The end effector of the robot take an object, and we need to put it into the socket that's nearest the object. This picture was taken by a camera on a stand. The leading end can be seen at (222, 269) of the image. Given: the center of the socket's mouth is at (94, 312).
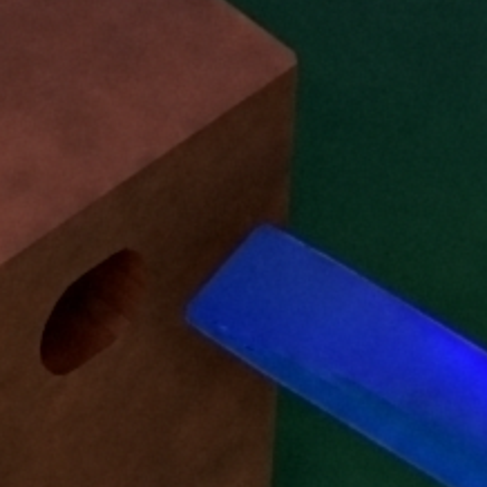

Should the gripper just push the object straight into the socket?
No. Swing the object's rear end 6 deg toward the bottom of the picture and 3 deg nearer to the camera, pivoting on its leading end. Shift the object 7 mm toward the bottom of the picture and 3 mm further from the camera. Then push it straight in.
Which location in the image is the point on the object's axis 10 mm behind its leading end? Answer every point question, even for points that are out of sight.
(347, 346)
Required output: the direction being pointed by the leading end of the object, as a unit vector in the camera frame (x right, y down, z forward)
[-0.77, -0.49, 0.40]
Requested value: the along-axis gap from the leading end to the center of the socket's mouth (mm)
7
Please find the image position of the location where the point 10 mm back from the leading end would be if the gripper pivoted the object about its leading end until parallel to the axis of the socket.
(335, 356)
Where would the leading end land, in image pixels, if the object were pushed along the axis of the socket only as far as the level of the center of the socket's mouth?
(145, 210)
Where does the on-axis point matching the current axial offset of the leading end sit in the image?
(170, 371)
